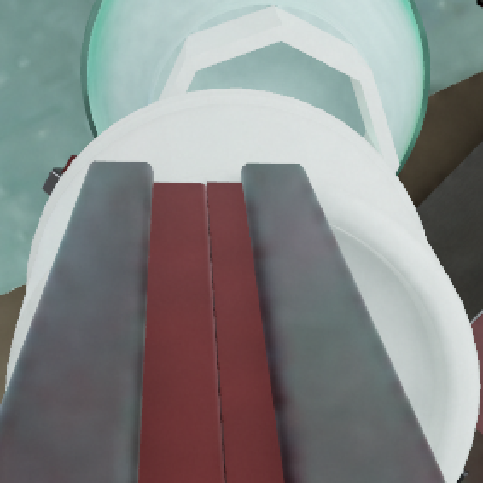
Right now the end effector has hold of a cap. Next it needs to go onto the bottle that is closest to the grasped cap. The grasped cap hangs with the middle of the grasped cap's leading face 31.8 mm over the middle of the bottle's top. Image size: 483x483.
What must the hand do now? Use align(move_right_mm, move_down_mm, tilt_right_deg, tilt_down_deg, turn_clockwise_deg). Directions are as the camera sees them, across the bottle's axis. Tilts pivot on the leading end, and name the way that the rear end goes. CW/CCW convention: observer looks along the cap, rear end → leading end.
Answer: align(5.0, -3.1, -1, 1, 0)
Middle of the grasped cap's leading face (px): (229, 284)
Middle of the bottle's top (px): (272, 157)
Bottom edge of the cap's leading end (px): (230, 462)
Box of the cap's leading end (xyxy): [31, 85, 422, 462]
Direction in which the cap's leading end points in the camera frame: [-0.06, -0.38, 0.92]
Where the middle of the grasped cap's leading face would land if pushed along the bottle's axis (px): (223, 187)
